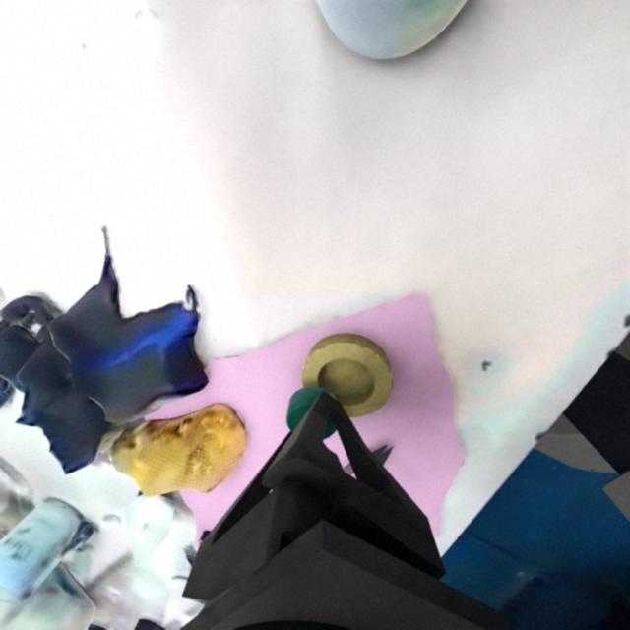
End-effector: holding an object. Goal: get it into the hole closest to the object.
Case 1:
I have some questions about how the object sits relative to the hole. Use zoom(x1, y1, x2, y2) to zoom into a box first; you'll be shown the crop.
zoom(210, 300, 410, 500)
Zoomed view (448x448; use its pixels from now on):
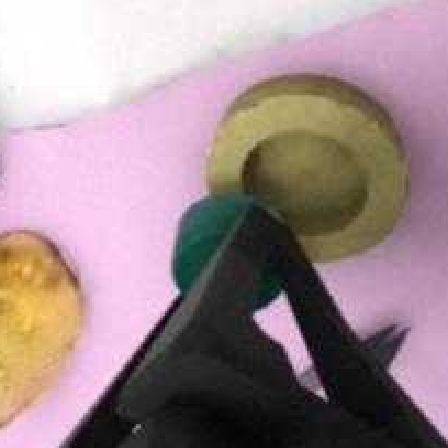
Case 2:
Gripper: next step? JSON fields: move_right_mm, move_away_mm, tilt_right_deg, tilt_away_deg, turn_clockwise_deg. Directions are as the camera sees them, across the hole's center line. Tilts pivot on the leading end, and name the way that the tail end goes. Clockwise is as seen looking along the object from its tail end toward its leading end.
{"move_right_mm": 18.2, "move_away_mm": -21.1, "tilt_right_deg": -8, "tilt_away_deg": 0, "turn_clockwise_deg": 0}
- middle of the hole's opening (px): [303, 185]
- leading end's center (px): [231, 237]
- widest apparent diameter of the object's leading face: 112 px
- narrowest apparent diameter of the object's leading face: 86 px
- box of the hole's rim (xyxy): [240, 130, 368, 236]
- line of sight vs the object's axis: 43.2 deg
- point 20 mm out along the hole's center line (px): [298, 233]
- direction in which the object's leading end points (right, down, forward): [0.03, -0.41, 0.91]
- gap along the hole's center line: 4.7 mm
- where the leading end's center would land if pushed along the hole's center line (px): [234, 227]
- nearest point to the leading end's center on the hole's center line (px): [302, 195]
